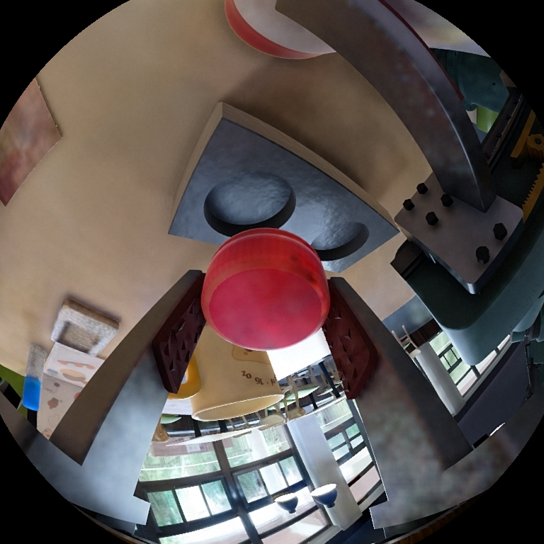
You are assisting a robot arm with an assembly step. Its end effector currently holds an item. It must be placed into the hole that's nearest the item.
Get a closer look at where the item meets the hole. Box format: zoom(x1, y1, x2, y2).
zoom(120, 120, 380, 380)
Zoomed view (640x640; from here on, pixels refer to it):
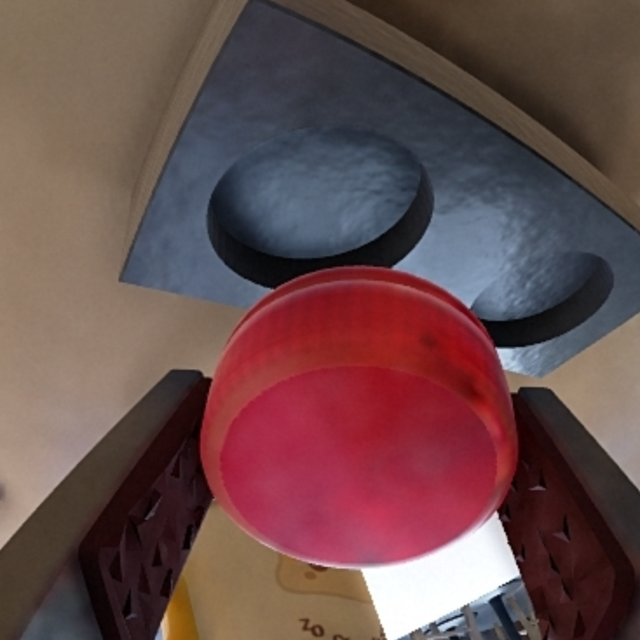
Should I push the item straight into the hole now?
Not yet. Tilt the item's rear end 7.5° right and 28.3° away from the camera, pivoting on its leading end. Shift the item 2.1 mm away from the camera. Then slide it straight in.
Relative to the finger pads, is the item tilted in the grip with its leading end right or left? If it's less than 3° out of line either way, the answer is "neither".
neither
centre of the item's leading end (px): (360, 397)
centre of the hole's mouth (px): (322, 221)
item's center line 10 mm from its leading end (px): (359, 443)
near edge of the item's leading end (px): (347, 264)
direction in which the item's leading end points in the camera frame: [-0.01, -0.56, 0.83]
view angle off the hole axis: 44.2°
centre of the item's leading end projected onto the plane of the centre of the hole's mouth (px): (325, 212)
